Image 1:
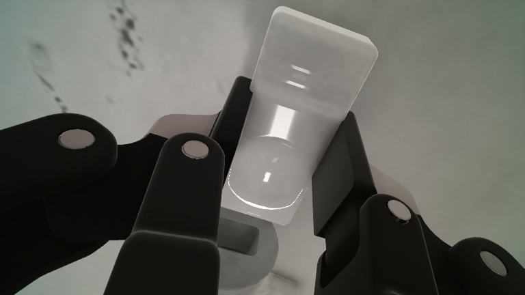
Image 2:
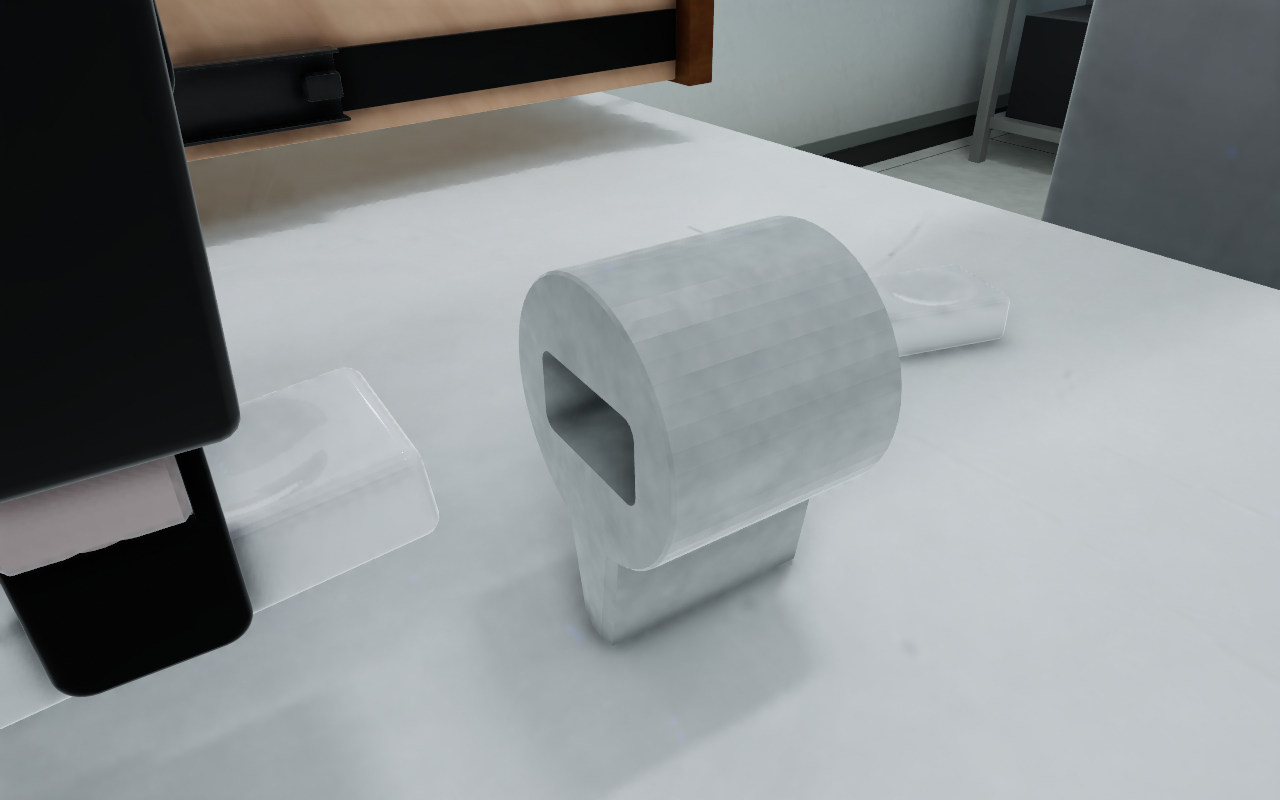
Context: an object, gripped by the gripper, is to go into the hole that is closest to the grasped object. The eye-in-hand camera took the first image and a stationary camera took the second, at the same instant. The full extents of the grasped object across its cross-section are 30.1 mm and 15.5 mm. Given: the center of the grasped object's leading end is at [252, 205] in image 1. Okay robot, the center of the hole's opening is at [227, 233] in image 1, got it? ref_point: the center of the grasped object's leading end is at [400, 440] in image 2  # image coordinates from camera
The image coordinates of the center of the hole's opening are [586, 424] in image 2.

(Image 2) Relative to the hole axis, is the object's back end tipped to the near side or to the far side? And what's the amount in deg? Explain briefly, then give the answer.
If it were straight, the object would be seen about 79° from end-on
It's seen about 81° from end-on
Its back end leans 81 - 79 = 2° to the far side, so its leading end points to the near side
So: far side, 2 deg
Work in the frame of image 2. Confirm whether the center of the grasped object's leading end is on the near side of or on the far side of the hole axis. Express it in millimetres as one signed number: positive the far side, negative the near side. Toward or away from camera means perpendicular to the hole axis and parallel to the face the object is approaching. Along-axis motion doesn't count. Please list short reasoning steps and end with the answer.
Image 2: leading end at [400, 440], hole at [586, 424]
Image 1: leading end at [252, 205], hole at [227, 233]
Let g be the gap along the axis, d the offset away from image 2's camera, and s the offset downward in image 2
s ≈ -6.9 mm
In image 2 it looks 27.5 mm out along the axis: 0.92 g + 0.39 d + 0.01 s = 27.5
In image 1 it looks 4.9 mm across the axis (right is positive): 0.72 d - 0.69 s = 4.9
Solving: g = 29.9 mm, d = 0.2 mm
So: 0.2
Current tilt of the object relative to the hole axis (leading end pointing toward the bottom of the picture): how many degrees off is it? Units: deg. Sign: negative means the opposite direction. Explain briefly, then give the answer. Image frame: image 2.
Leading end at [400, 440]
50 mm back along its center line: [29, 589]
If it were straight, that would be at [16, 563]
The difference has a component of 28.9 px toward the bottom of the picture
At about 7.86 px/mm, that's 28.9 / 7.86 = 3.7 mm
Its back end leans asin(3.7 / 50) = 4° that way, so its leading end points toward the top of the picture
So: -4
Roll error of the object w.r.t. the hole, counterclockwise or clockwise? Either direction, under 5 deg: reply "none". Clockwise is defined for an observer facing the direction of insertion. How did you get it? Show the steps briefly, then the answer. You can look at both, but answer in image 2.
Across its leading end, its midline runs from [389, 402] to [410, 477]
Matched to the hole, that would run from [388, 401] to [410, 478]
So it's rolled about 2° clockwise
So: none
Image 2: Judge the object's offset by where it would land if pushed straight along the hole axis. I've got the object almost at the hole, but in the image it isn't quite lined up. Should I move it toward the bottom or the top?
bottom
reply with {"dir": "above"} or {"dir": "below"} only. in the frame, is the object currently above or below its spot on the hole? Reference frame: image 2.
{"dir": "above"}
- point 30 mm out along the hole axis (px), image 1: [244, 191]
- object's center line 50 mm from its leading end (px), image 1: [299, 92]
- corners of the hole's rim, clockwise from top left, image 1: [199, 211], [260, 228], [256, 257], [190, 239]
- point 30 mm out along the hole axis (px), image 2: [413, 484]
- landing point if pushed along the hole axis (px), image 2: [572, 386]
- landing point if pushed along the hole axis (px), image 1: [233, 246]
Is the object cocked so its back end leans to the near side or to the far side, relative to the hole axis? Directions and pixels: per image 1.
far side
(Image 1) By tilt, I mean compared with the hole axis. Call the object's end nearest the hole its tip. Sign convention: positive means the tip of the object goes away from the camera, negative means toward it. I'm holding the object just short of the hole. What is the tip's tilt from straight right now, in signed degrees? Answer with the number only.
-4
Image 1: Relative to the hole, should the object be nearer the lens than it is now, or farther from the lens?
Farther
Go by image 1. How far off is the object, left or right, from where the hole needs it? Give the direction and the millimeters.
5.0 mm right
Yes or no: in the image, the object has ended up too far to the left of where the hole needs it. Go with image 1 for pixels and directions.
No
